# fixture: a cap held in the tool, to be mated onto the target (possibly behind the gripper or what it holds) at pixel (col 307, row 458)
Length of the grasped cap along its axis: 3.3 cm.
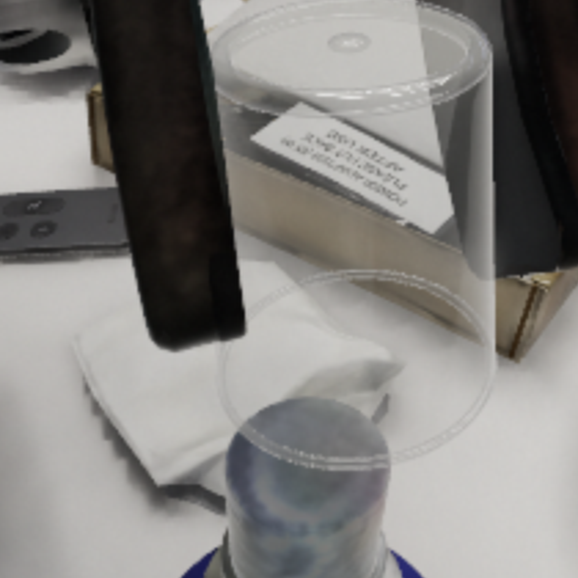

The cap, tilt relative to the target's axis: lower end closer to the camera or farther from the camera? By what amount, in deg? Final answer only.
3° closer
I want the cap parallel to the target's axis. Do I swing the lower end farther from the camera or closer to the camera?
farther
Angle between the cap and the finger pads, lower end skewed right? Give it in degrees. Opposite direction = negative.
0
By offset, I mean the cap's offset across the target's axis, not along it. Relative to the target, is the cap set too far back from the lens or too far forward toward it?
Too far back from the lens, 5 mm.
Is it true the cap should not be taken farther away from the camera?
Yes
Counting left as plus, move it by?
4 mm
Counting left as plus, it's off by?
-4 mm
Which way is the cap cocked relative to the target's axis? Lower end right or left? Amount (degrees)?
7° right
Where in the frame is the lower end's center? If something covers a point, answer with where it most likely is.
(355, 361)
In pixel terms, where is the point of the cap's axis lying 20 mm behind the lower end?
(349, 186)
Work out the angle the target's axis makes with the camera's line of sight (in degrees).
37
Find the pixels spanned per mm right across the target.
9.6
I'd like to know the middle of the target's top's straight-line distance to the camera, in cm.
8.6 cm
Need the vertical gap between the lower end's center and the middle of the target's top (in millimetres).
10
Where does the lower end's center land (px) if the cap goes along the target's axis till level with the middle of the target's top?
(348, 425)
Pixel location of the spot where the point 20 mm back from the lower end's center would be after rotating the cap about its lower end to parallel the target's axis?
(379, 193)
